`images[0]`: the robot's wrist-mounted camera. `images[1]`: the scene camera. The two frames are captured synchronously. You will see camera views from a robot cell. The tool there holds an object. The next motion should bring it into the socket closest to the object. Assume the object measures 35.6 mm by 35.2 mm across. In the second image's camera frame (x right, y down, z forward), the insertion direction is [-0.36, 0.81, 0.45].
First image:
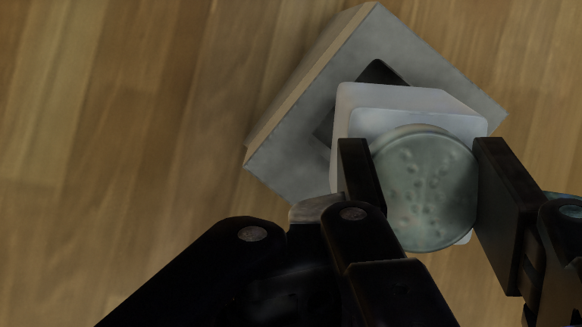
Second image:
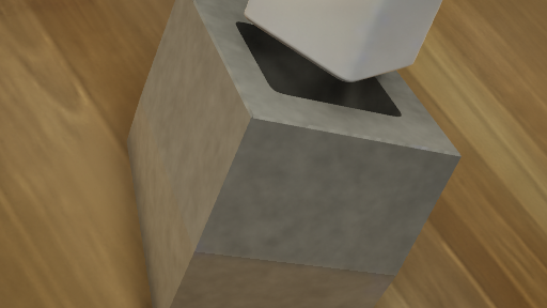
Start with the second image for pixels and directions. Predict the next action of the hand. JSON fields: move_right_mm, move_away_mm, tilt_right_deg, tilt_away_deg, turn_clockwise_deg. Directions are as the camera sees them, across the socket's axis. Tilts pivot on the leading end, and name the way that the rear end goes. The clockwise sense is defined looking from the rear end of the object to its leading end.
{"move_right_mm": -0.2, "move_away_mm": 0.2, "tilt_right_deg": 1, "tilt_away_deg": 0, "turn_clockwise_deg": 35}

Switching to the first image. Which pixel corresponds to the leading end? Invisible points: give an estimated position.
(386, 137)

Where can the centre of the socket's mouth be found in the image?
(382, 134)

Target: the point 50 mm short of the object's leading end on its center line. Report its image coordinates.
(411, 177)

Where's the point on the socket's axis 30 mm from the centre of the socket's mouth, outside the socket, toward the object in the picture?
(395, 152)

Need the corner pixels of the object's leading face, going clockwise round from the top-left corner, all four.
(337, 80), (446, 88), (433, 192), (327, 184)

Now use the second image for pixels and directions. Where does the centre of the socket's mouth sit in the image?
(317, 68)

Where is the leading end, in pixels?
(328, 43)

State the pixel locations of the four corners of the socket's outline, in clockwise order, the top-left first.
(232, 19), (354, 47), (405, 118), (272, 92)

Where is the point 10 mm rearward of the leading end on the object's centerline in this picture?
(343, 9)

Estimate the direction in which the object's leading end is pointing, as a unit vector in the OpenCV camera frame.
[-0.34, 0.83, 0.45]

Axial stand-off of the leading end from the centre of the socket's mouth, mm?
8 mm

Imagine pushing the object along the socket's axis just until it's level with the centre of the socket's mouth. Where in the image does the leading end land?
(317, 68)

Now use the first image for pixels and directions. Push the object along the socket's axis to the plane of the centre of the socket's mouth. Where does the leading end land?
(383, 133)

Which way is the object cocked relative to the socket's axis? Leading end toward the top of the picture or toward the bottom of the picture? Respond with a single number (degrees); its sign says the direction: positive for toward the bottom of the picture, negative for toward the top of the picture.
-1

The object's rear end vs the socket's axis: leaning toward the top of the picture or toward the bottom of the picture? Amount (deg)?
Down, 1°
